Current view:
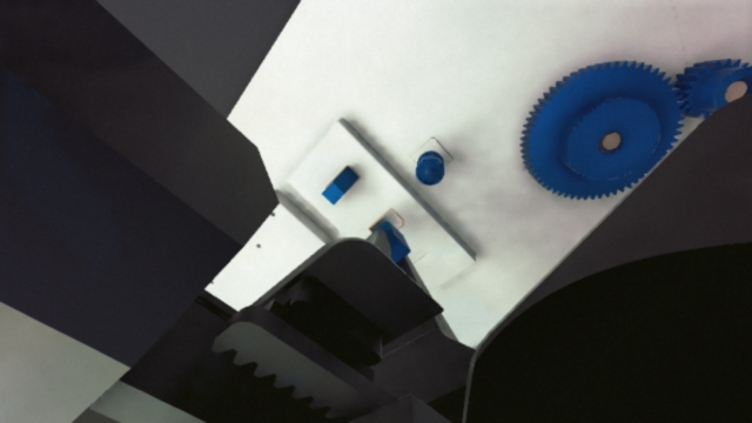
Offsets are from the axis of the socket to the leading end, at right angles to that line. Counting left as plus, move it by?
-2.2 mm
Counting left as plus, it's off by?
2.2 mm
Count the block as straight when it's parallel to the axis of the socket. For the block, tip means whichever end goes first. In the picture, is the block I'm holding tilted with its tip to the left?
Yes
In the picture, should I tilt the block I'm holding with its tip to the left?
No
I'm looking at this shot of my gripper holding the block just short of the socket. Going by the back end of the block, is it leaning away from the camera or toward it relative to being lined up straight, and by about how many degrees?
Toward the camera, 9°
